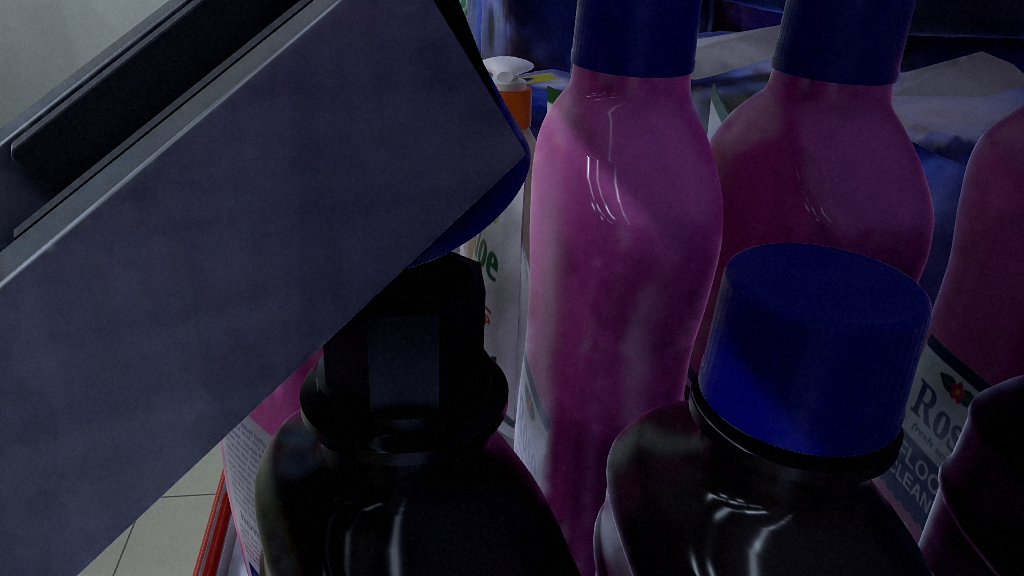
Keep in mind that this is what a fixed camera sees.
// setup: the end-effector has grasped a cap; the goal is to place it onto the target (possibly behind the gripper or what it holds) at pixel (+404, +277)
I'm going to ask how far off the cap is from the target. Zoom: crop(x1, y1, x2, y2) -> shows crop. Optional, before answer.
crop(230, 60, 560, 390)
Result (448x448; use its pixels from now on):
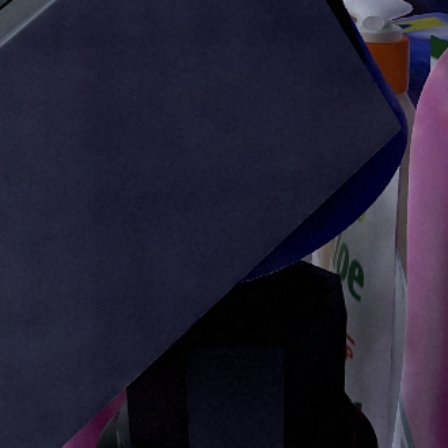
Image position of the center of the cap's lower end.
(273, 180)
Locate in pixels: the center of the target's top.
(237, 294)
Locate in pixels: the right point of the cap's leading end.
(408, 122)
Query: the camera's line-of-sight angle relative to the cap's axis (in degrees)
60 degrees
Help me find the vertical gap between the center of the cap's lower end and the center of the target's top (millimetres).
12 mm
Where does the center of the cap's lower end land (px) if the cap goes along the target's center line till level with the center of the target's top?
(273, 288)
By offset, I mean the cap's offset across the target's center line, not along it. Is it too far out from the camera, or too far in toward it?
Too far out from the camera, 2 mm.
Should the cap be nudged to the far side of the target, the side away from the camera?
No
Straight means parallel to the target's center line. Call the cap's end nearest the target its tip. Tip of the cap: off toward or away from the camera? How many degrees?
Away, 13°
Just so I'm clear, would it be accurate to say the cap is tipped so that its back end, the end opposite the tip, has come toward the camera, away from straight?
Yes
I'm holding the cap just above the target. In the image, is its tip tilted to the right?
Yes
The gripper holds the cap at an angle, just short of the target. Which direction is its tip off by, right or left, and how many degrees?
Right, 28 degrees
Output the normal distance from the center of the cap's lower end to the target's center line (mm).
4 mm
